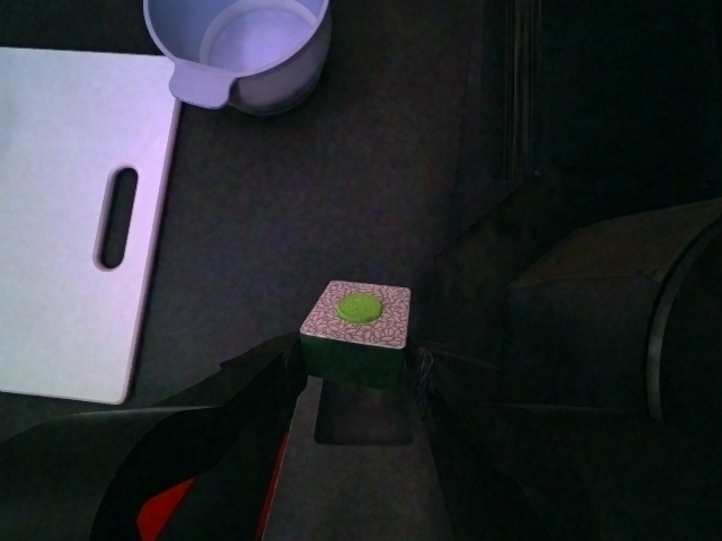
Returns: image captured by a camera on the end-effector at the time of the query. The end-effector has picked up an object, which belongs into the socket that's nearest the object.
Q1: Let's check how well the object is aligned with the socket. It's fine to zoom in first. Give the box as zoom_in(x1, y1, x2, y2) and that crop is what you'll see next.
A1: zoom_in(250, 240, 520, 510)
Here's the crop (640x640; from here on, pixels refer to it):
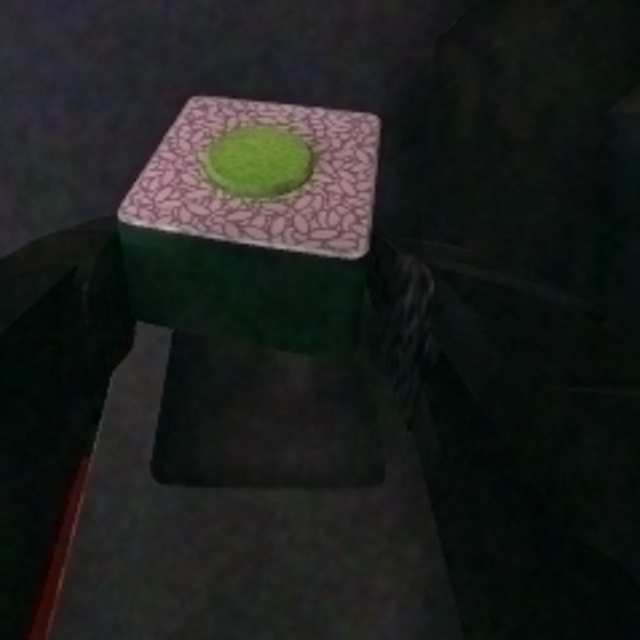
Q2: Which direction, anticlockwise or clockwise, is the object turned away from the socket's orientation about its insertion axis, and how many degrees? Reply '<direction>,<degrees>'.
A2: clockwise,11
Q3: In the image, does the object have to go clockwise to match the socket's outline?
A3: No.
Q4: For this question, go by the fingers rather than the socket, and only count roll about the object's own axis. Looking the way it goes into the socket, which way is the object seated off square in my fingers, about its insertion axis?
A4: Clockwise
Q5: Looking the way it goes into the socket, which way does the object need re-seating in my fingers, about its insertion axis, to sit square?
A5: Counterclockwise
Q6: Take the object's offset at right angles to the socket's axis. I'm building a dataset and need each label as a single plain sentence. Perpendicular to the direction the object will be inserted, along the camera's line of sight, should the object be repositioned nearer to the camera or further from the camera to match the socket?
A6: It should be repositioned nearer to the camera.
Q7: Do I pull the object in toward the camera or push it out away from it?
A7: Pull it in toward the camera, 3 mm.
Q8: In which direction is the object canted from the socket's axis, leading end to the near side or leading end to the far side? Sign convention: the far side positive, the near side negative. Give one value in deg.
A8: -1
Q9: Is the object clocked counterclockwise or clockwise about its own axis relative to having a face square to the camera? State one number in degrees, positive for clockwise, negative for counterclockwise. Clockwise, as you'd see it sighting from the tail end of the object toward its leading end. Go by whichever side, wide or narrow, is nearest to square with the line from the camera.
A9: +12
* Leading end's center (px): (263, 256)
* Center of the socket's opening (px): (268, 373)
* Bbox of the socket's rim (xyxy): [146, 289, 391, 489]
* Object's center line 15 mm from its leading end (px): (263, 190)
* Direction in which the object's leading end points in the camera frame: [0.01, 0.89, 0.47]
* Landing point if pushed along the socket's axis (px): (266, 358)
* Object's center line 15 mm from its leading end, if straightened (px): (262, 191)
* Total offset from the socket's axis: 3 mm
